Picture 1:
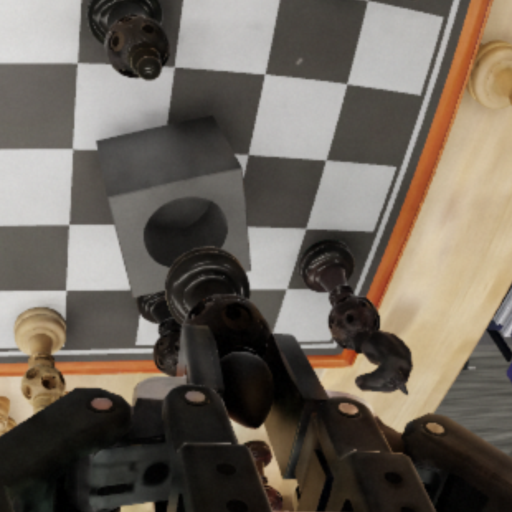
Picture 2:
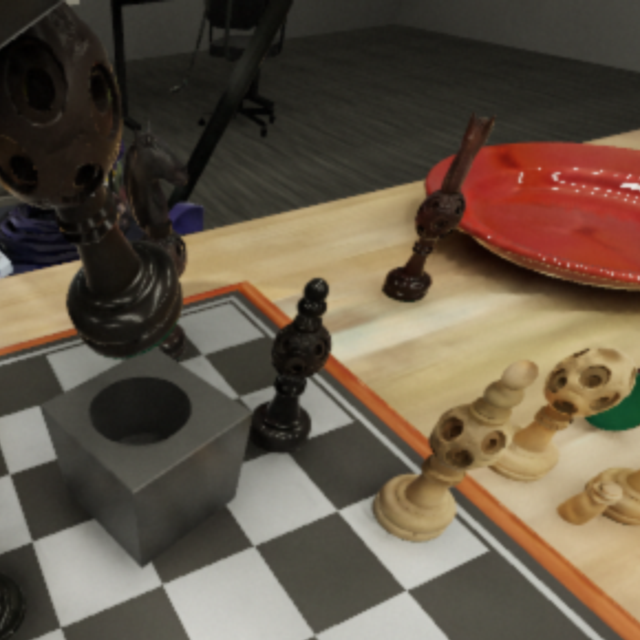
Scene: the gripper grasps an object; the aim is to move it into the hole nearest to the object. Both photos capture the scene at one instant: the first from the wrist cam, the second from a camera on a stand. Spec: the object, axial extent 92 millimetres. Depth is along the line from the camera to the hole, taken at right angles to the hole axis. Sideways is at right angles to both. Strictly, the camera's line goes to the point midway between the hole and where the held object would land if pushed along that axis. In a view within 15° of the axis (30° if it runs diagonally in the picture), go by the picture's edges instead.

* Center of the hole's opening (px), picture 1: (186, 234)
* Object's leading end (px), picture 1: (204, 285)
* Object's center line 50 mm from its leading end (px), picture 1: (226, 348)
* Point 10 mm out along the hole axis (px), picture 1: (191, 249)
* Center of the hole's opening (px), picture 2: (140, 408)
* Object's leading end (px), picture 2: (131, 316)
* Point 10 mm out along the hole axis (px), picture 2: (138, 383)
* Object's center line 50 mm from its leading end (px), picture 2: (33, 77)
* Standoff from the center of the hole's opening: 31.6 mm
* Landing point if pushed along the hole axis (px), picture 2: (138, 408)
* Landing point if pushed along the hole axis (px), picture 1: (187, 233)

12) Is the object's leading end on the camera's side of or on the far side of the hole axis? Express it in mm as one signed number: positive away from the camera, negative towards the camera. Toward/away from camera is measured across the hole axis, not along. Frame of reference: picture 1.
-0.4

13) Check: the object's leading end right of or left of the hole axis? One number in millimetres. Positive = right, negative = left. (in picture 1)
+0.4

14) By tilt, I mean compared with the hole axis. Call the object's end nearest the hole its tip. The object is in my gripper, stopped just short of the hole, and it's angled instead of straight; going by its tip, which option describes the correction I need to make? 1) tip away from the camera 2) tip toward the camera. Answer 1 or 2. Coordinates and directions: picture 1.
2

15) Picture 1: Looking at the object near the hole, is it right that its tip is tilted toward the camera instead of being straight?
No

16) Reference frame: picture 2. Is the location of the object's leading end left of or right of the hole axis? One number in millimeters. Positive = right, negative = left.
-0.5
